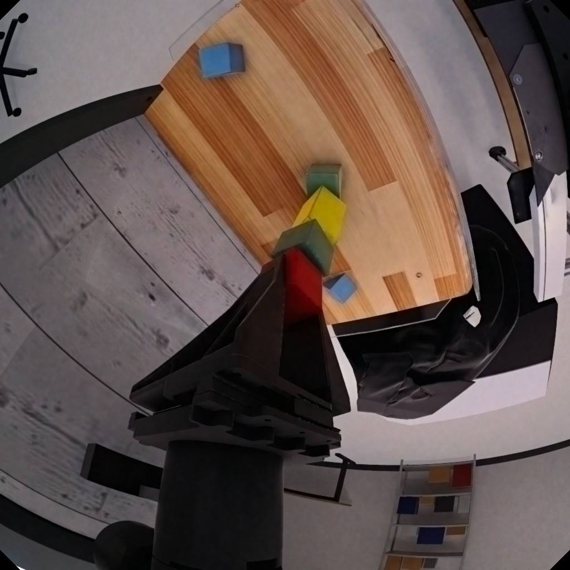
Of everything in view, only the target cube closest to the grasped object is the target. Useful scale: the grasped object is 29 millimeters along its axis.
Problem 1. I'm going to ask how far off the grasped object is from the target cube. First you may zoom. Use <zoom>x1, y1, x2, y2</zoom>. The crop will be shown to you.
<zoom>220, 220, 340, 340</zoom>
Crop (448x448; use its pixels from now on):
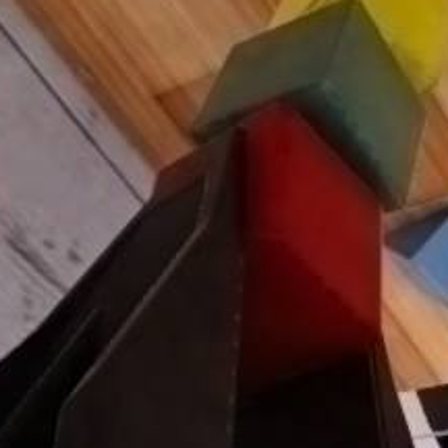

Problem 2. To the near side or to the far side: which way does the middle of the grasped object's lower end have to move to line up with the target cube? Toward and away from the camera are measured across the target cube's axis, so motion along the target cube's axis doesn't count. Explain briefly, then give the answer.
Leading end at (269, 190), target cube at (295, 170)
Gap along the axis ≈ 5.0 mm
Pushed straight on, it lands at (276, 172)
Its miss has a component of 8.4 px to the far side
Scale that way ≈ 4.27 px/mm
Offset = 8.4 / 4.27 = 2.0 mm
Answer: Near side

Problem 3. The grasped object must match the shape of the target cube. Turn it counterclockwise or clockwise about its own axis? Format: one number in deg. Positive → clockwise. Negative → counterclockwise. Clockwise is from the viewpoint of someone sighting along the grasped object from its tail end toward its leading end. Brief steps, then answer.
Across its leading end, its midline runs from (204, 224) to (339, 154)
Matched to the target cube, that would run from (200, 220) to (343, 159)
So it's rolled about 5° counterclockwise
Answer: 5

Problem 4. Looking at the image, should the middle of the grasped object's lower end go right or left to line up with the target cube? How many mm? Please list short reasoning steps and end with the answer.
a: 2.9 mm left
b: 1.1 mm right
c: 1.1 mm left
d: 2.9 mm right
Leading end at (269, 190), target cube at (295, 170)
Gap along the axis ≈ 5.0 mm
Pushed straight on, it lands at (276, 172)
Its miss has a component of 16.9 px left
Scale that way ≈ 5.78 px/mm
Offset = 16.9 / 5.78 = 2.9 mm
Answer: d

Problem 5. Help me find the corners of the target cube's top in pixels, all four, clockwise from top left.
(182, 132), (323, 78), (409, 210), (271, 249)

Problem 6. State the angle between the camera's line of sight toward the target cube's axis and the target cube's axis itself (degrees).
42°

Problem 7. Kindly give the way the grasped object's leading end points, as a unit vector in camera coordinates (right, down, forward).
[0.10, -0.72, 0.69]
